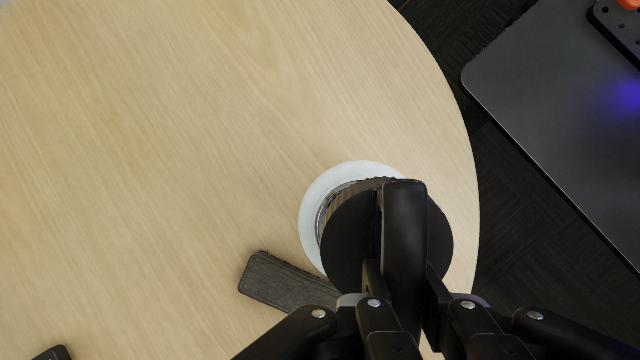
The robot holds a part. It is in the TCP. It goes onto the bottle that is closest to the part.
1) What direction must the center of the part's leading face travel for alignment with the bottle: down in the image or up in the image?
up
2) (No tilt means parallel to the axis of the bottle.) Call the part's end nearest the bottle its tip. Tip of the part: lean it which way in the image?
Right
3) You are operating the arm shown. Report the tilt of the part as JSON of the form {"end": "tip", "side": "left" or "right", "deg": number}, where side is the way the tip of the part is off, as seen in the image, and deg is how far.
{"end": "tip", "side": "left", "deg": 5}
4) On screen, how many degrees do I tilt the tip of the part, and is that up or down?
18°, down
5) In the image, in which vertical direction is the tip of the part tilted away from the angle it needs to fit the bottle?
Up
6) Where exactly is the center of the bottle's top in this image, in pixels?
(361, 228)
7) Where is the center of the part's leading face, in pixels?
(380, 233)
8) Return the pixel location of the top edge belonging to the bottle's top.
(361, 181)
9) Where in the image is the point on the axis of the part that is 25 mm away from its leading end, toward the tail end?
(387, 254)
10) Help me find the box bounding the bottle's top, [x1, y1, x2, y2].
[315, 182, 409, 275]
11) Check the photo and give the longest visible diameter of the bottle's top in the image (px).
95
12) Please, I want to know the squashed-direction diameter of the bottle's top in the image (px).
92
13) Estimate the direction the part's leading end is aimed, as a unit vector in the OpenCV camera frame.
[0.02, -0.27, 0.96]
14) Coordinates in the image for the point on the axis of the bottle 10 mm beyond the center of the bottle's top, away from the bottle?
(361, 230)
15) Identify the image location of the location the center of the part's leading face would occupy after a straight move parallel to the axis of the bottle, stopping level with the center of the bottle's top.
(379, 230)
